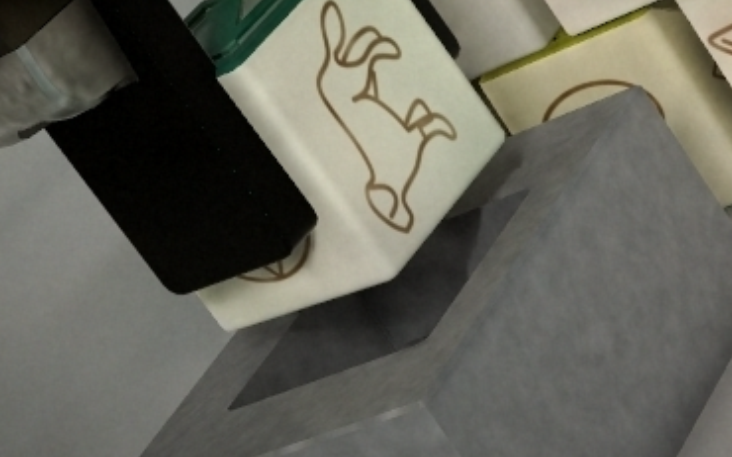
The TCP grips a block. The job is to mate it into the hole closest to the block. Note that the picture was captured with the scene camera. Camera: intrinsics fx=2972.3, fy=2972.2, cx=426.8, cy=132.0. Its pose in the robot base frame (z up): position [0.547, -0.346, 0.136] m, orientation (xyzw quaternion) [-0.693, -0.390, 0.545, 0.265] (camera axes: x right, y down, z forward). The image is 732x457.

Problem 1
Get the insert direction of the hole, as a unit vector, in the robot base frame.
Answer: [0.00, 0.00, -1.00]

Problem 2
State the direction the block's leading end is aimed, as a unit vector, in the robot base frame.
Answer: [0.00, 0.00, -1.00]

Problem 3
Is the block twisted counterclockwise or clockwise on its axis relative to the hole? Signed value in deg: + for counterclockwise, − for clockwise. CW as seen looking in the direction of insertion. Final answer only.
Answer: -5

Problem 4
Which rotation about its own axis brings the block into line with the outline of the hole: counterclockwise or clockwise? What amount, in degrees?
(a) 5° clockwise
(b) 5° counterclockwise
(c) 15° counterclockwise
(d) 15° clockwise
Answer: b

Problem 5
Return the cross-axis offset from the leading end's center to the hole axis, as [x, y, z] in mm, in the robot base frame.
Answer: [5.9, -2.6, 0.0]

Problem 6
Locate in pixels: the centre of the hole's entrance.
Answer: (379, 299)

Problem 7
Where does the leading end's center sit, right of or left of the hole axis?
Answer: Right

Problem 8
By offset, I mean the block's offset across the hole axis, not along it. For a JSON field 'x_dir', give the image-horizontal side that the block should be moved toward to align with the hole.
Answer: left

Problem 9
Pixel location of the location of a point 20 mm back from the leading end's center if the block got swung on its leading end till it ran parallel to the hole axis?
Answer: (273, 102)

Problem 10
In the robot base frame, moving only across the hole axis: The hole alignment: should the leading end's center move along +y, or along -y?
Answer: -y

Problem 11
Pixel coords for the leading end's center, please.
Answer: (368, 236)

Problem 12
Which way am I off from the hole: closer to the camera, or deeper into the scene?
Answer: Deeper into the scene.

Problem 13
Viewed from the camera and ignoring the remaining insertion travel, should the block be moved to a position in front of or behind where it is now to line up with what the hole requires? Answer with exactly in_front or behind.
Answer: in_front

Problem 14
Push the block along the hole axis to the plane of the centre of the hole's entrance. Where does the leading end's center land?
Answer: (393, 271)

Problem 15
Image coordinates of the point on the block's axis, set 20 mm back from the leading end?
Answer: (272, 102)

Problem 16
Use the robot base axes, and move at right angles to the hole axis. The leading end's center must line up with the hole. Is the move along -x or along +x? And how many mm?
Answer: 5.9 mm +x

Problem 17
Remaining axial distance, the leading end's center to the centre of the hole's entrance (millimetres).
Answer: 5.3 mm
